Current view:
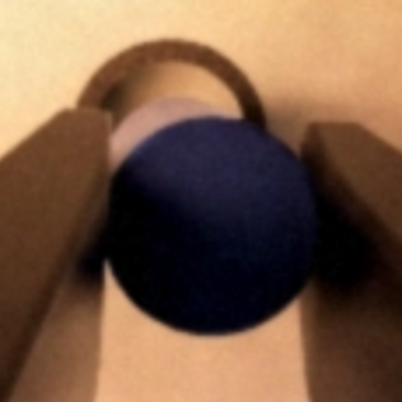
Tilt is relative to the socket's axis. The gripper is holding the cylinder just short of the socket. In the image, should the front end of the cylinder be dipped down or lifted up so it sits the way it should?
up
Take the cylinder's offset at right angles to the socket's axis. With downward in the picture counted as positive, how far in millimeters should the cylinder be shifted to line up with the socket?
-3 mm
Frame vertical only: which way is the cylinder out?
Toward the bottom
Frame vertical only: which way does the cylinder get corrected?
Toward the top
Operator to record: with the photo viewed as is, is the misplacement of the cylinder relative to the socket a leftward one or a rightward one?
Rightward
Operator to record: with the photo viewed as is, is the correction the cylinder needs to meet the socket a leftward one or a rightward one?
Leftward
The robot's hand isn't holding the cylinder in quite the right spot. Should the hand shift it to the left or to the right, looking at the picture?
It should shift it to the left.
